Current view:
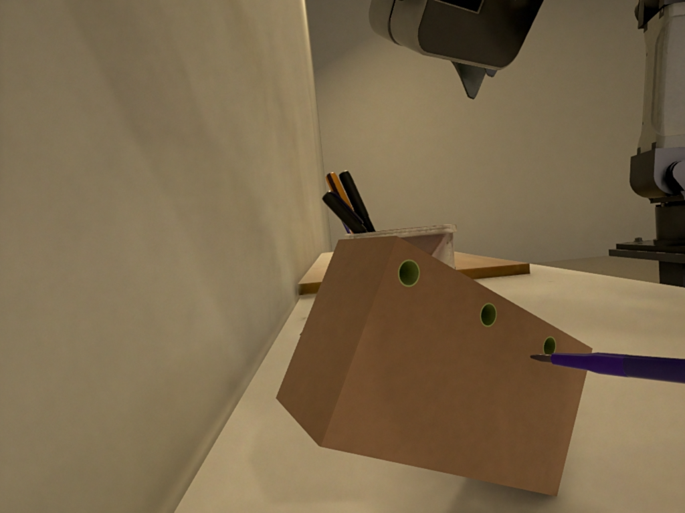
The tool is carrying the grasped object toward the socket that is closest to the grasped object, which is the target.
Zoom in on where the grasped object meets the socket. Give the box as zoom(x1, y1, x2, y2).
zoom(395, 220, 685, 510)
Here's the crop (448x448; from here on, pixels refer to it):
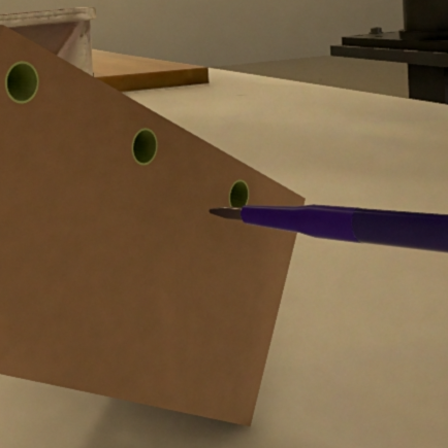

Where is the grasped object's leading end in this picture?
(210, 211)

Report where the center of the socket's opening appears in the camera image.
(144, 146)

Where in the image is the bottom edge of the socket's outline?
(141, 163)

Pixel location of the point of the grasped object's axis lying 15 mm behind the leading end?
(319, 221)

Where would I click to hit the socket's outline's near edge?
(133, 143)

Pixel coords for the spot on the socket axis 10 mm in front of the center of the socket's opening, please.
(197, 156)

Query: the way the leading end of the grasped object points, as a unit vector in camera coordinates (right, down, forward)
[-0.48, 0.15, 0.87]

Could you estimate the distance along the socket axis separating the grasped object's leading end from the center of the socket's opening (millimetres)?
13.2

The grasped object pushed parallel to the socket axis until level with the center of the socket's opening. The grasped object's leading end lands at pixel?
(138, 191)
